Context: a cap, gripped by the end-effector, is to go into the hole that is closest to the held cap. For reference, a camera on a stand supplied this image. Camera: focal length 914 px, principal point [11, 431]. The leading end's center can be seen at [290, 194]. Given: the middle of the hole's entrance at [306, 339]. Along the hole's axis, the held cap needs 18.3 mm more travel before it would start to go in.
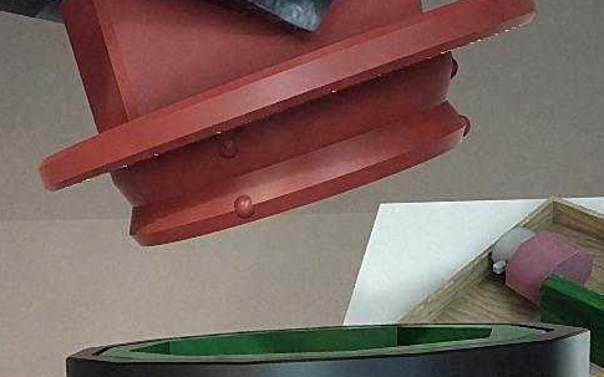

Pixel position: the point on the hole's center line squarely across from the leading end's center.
[303, 194]
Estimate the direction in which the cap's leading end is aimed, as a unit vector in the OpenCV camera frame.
[0.33, 0.92, 0.22]
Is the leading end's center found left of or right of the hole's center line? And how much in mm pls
1 mm left
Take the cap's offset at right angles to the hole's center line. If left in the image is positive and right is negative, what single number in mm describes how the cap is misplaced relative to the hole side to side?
+1 mm
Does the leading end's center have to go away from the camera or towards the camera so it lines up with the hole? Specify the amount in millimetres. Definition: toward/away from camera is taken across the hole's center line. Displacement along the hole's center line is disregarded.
Can't tell exactly from this view: somewhere between 5 mm towards and 6 mm away. I'd look again from closer, or from another side.
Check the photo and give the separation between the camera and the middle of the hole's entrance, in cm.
12.4 cm
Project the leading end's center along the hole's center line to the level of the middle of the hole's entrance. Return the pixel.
[294, 340]
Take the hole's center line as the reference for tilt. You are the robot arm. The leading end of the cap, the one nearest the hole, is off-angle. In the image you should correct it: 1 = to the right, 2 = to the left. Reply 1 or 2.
2
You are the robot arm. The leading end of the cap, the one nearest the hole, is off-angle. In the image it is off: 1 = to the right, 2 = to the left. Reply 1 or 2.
1
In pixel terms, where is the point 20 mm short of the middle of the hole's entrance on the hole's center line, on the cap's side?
[302, 180]
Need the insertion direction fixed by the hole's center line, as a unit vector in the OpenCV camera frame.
[0.07, 0.99, 0.14]
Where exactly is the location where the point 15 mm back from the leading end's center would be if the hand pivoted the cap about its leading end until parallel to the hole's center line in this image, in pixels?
[287, 69]
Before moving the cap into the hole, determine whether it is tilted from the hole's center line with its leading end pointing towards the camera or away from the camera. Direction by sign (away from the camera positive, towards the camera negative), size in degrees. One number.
10
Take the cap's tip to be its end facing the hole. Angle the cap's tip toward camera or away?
toward
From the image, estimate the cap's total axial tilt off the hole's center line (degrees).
16
